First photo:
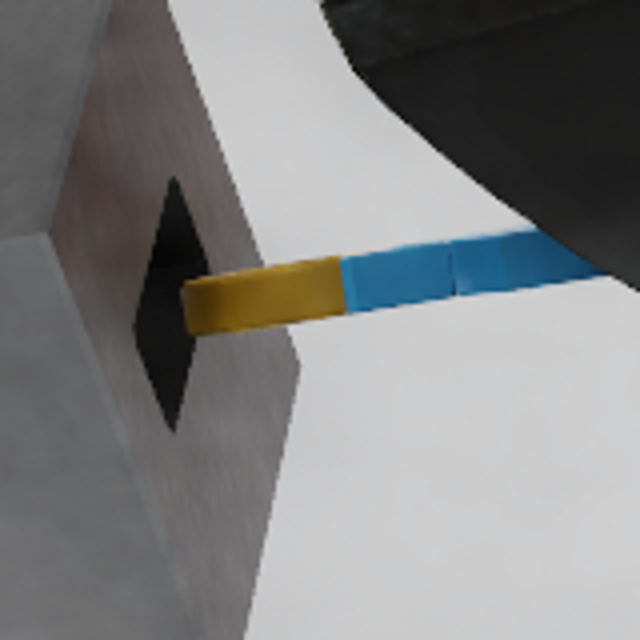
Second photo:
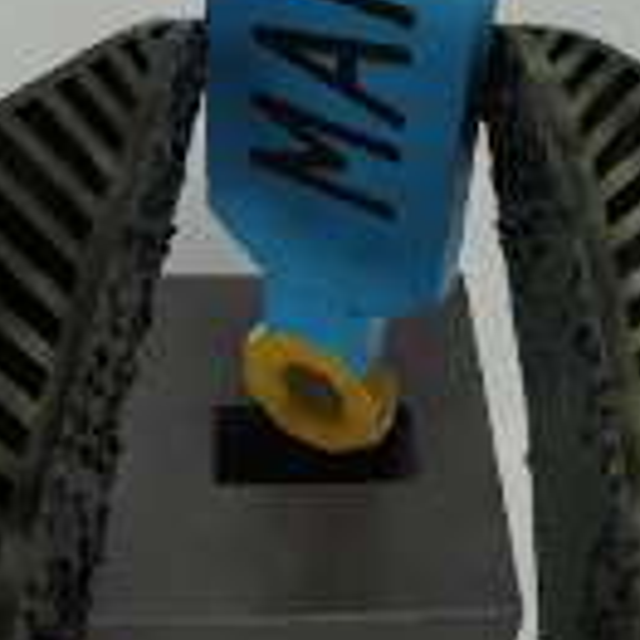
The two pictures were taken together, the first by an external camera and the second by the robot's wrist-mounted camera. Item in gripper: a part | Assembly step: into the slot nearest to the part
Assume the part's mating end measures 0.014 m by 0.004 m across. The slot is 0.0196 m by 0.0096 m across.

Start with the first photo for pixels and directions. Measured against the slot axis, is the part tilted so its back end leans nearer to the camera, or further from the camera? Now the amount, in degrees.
0°
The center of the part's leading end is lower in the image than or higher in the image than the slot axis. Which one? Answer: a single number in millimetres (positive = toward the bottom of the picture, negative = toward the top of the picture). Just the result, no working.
0.7
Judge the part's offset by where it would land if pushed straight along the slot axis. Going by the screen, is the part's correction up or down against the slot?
The correction is up on the screen.
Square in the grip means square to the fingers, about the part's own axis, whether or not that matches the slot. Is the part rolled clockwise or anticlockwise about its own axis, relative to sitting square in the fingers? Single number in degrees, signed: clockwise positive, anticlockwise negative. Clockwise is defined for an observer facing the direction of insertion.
28
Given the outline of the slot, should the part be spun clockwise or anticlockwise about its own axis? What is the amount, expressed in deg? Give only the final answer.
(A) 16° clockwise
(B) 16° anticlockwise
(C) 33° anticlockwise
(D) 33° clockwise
C
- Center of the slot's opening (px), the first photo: (172, 302)
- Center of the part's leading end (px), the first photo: (195, 308)
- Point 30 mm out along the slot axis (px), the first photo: (583, 234)
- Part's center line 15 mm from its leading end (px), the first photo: (399, 275)
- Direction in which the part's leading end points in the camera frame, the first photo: [-0.97, 0.15, 0.21]
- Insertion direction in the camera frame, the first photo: [-0.96, 0.16, 0.22]
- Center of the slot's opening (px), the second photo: (312, 443)
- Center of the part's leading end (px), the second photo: (316, 429)
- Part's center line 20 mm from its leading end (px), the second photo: (325, 284)
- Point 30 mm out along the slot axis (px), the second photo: (328, 220)
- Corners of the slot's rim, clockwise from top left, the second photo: (208, 406), (409, 402), (419, 481), (210, 486)
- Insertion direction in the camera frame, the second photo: [-0.07, 0.77, 0.63]
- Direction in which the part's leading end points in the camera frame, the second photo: [-0.06, 0.78, 0.63]
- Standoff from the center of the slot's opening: 1.5 mm
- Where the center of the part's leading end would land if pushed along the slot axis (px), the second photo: (315, 439)
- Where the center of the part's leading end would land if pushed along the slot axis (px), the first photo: (174, 311)
